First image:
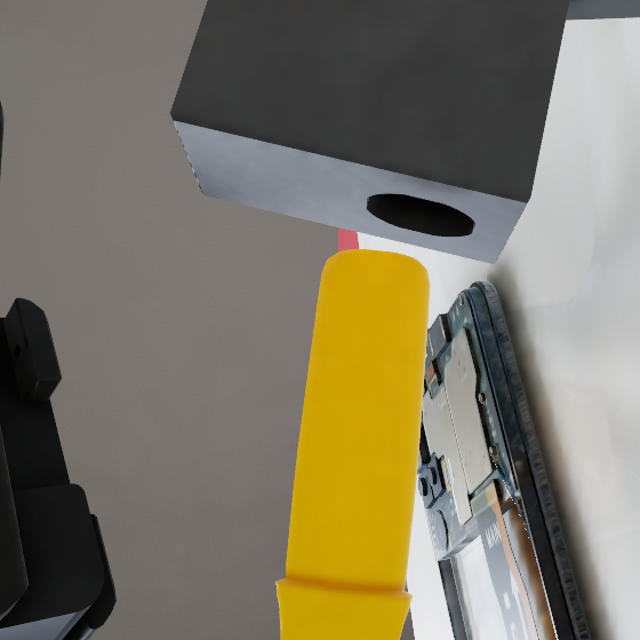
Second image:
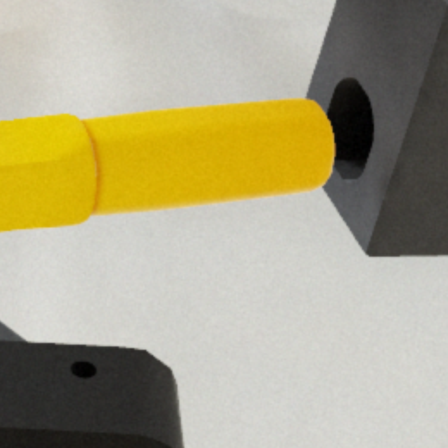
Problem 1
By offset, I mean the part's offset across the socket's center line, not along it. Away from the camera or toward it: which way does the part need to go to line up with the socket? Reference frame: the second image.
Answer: away
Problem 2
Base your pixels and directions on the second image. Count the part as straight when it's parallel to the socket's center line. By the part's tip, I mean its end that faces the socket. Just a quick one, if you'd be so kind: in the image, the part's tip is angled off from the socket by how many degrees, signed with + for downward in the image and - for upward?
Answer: -6°
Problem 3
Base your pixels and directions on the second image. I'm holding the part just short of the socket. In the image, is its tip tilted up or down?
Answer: Up
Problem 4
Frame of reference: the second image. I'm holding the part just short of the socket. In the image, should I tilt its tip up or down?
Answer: Down
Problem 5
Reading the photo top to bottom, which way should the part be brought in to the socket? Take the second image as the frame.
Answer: Toward the top
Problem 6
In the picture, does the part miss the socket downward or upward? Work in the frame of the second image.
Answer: It misses downward in the picture.
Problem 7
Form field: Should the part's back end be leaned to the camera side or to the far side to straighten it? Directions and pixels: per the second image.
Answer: The back end should be leaned 6° to the camera side.
